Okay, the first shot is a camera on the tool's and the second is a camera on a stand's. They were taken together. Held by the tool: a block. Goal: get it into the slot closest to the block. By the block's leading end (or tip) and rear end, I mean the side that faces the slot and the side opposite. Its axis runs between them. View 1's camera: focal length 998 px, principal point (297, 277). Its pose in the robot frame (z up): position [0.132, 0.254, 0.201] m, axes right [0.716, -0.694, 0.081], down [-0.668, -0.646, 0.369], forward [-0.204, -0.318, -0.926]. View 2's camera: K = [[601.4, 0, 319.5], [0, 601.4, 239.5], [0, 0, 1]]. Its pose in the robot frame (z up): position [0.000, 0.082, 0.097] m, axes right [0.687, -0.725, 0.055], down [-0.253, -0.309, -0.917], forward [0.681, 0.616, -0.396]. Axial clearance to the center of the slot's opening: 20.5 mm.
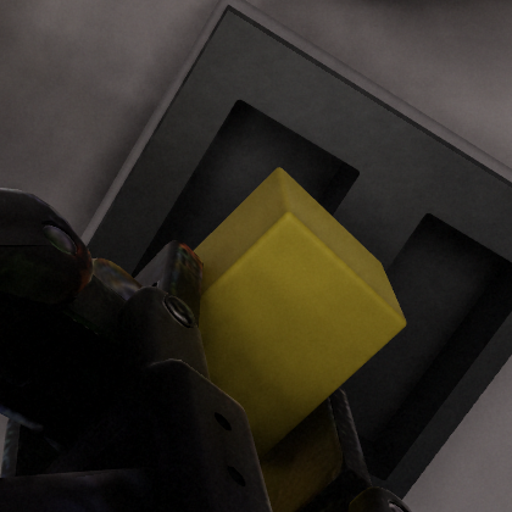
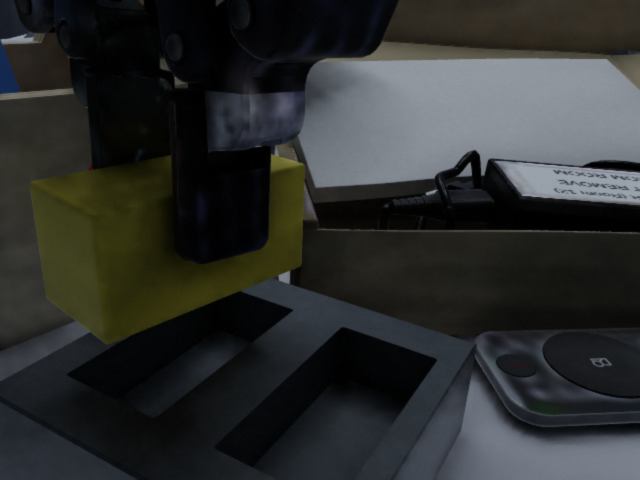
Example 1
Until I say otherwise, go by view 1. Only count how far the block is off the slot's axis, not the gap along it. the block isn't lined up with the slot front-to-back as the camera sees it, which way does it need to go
forward, toward the camera
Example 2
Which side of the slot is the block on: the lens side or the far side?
the far side
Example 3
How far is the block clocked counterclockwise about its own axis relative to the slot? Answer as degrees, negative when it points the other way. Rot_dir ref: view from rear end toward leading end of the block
-13.0
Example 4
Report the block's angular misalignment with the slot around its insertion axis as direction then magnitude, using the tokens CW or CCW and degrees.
CW 13.0
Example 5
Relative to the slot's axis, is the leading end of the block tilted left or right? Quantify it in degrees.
0.6° right
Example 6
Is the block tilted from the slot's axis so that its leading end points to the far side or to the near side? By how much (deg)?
0.8° to the far side
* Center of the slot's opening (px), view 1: (225, 254)
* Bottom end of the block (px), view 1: (224, 319)
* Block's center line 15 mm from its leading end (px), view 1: (224, 352)
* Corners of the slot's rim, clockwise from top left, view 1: (238, 97), (361, 172), (214, 394), (95, 334)
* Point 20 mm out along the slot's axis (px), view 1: (226, 291)
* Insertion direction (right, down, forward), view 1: [-0.08, -0.37, 0.93]
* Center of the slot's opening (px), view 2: (191, 338)
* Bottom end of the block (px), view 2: (183, 281)
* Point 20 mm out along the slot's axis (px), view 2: (189, 274)
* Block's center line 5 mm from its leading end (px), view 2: (182, 264)
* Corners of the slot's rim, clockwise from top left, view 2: (65, 374), (217, 283), (294, 309), (154, 418)
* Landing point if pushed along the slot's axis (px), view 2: (186, 350)
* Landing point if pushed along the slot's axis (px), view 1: (223, 279)
